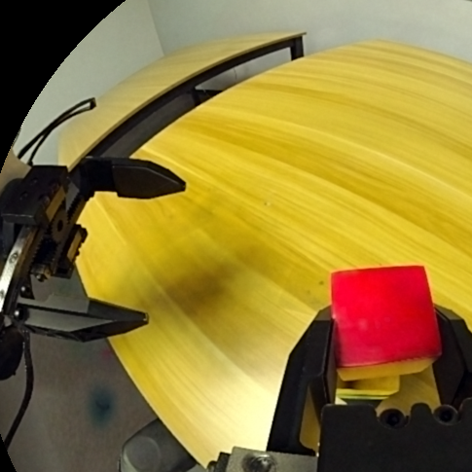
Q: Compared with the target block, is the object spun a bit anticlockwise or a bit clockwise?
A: anticlockwise
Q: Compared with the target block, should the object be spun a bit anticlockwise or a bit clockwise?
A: clockwise
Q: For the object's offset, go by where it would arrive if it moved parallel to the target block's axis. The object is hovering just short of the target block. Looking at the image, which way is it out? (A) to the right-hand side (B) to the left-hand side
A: A
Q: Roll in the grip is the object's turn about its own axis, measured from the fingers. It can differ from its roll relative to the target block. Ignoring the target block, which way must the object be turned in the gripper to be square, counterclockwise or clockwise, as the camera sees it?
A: It must be turned clockwise in the gripper.
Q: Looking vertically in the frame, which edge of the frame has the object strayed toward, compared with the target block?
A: The top edge
